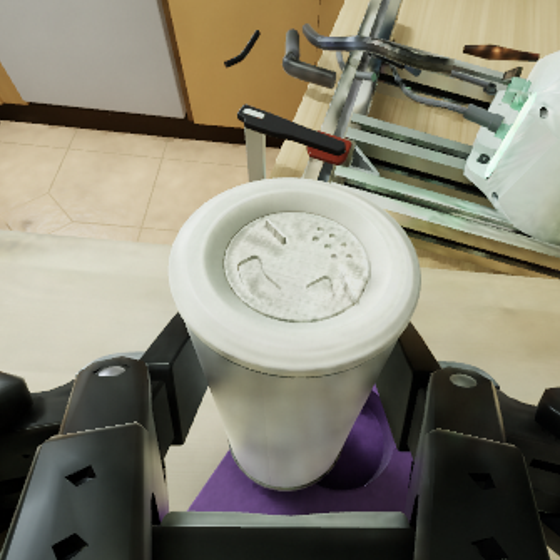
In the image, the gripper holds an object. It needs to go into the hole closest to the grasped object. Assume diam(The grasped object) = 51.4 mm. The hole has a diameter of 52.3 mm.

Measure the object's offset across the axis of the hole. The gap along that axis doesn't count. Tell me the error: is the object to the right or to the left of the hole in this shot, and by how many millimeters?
To the left, 24.3 millimeters
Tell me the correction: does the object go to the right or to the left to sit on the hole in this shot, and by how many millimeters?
To the right, 24.3 millimeters
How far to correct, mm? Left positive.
-24.3 mm
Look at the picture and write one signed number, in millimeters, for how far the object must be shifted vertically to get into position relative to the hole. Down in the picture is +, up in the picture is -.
-1.7 mm
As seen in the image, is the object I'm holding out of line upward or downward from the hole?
downward
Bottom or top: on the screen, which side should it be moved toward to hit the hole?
top
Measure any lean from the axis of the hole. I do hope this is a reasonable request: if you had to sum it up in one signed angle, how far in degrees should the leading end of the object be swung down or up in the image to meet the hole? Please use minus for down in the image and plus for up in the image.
+5°
